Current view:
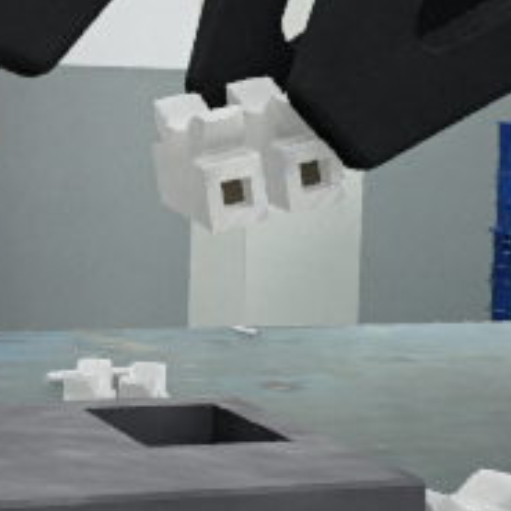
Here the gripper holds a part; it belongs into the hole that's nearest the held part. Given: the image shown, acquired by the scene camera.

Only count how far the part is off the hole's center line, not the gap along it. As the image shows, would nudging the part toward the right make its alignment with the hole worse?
Yes
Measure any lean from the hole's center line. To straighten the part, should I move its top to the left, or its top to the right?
Top to the right
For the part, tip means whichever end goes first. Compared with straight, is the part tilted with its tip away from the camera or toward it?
It's tilted with its tip away from the camera.
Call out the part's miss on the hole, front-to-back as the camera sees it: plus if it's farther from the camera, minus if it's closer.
+4.8 mm
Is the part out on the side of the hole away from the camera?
Yes
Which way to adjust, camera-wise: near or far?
Near.
